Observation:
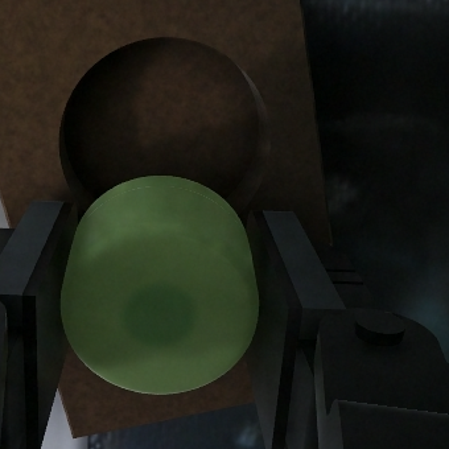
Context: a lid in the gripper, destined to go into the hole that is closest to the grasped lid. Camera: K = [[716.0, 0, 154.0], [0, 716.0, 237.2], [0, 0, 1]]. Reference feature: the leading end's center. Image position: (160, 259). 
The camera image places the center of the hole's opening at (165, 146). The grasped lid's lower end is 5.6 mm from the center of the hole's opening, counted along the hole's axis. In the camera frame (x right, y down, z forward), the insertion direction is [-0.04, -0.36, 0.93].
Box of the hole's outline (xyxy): [58, 37, 270, 245]
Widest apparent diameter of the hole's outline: 212 px
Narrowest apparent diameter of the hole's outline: 206 px
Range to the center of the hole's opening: 11.7 cm
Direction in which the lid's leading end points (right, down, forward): [0.02, -0.42, 0.91]
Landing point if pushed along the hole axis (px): (158, 246)

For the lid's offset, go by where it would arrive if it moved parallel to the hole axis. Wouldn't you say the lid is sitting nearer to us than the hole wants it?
No

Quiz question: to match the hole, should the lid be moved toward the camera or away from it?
Toward it

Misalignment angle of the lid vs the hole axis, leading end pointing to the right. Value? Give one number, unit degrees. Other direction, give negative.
+4

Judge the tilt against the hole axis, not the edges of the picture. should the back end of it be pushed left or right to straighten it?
right

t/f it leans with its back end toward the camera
false
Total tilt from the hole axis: 5°
